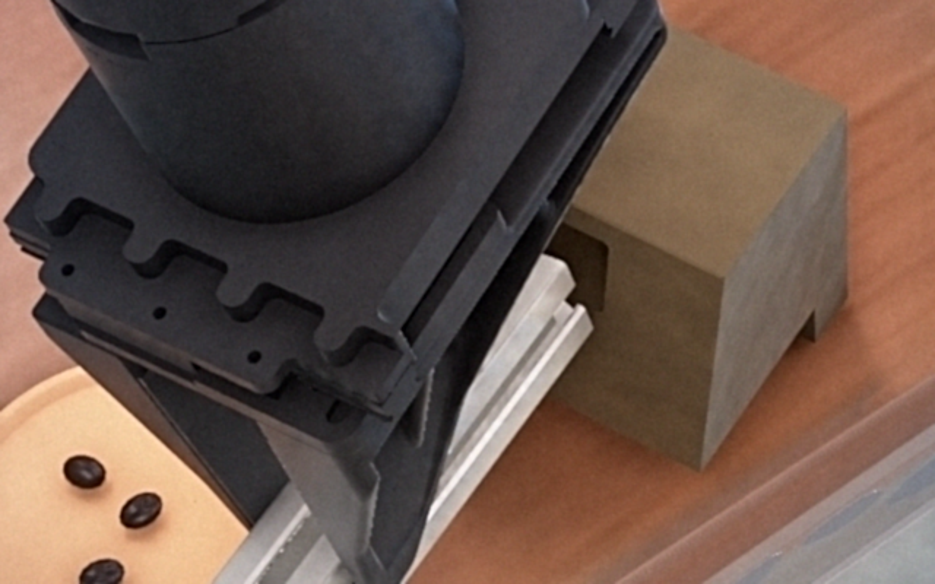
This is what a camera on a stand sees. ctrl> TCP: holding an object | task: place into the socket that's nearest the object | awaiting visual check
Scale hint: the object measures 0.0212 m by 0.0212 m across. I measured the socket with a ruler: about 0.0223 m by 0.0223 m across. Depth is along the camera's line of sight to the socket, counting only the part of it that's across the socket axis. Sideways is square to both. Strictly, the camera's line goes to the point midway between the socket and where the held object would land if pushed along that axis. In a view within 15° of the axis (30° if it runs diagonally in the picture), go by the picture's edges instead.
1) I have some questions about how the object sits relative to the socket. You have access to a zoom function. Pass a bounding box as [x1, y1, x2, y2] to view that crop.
[450, 130, 670, 350]
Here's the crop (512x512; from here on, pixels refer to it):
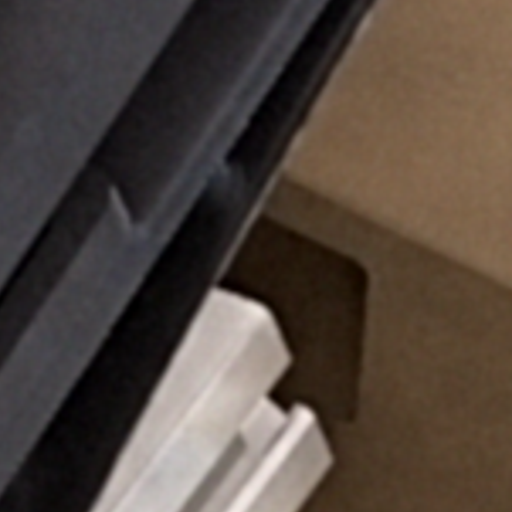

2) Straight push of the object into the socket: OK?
Not yet. Swing the object's back end 7.7 degrees toward the camera, pivoting on its leading end. Twist it 16.7 degrees clockwise, as seen from its back end. Then guide it straight in.
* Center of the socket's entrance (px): [247, 291]
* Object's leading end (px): [200, 351]
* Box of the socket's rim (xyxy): [128, 152, 370, 428]
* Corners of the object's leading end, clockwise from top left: [63, 234], [268, 308], [335, 467], [134, 392]
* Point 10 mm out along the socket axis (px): [185, 372]
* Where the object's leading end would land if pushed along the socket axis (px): [246, 289]
